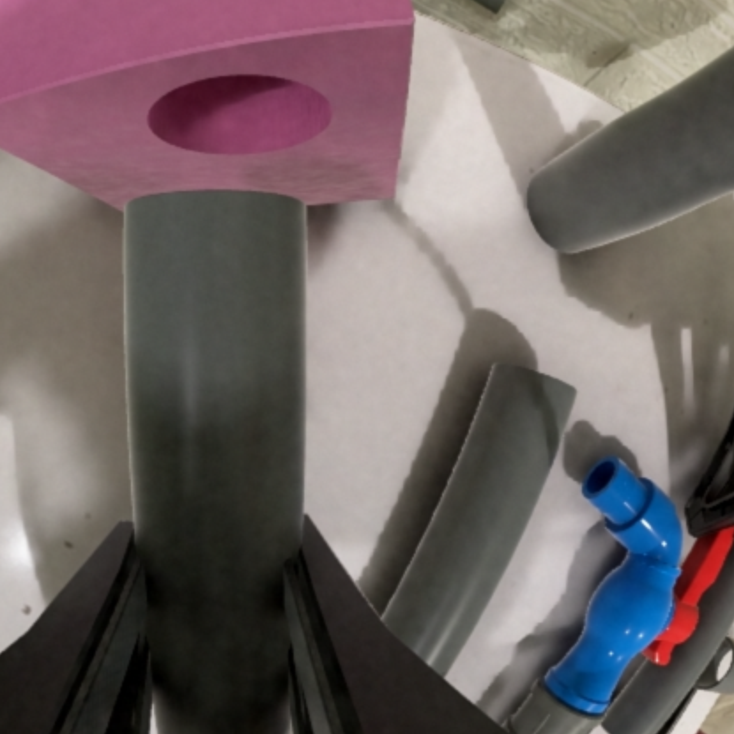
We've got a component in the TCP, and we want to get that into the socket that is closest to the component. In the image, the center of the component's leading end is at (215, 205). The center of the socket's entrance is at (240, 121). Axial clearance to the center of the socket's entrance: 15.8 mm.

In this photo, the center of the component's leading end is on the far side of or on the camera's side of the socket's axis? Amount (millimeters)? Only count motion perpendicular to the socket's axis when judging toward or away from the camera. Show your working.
Leading end at (215, 205), socket at (240, 121)
Gap along the axis ≈ 15.8 mm
Pushed straight in, it lands at (212, 108)
Its miss has a component of 13.4 px towards the camera
Scale that way ≈ 2.73 px/mm
Offset = 13.4 / 2.73 = 4.9 mm
So: camera's side, 4.9 mm
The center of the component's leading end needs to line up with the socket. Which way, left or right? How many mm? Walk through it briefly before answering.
Leading end at (215, 205), socket at (240, 121)
Gap along the axis ≈ 15.8 mm
Pushed straight in, it lands at (212, 108)
Its miss has a component of 27.1 px left
Scale that way ≈ 6.31 px/mm
Offset = 27.1 / 6.31 = 4.3 mm
So: right, 4.3 mm
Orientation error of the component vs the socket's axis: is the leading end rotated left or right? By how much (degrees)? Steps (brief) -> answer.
Leading end at (215, 205)
50 mm back along its center line: (218, 529)
If it were straight, that would be at (226, 547)
The difference has a component of 8.5 px left
At about 6.6 px/mm, that's 8.5 / 6.6 = 1.3 mm
Its tail end leans asin(1.3 / 50) = 1° that way, so its leading end points right
So: right, 1°
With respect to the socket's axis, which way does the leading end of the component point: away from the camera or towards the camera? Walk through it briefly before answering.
If it were straight, the component would be seen about 74° from end-on
It's seen about 81° from end-on
Its tail end leans 81 - 74 = 7° away from the camera, so its leading end points towards the camera
So: towards
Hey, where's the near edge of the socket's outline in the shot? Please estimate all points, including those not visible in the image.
(241, 74)
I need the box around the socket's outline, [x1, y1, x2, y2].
[147, 74, 332, 154]
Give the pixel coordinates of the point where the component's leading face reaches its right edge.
(305, 205)
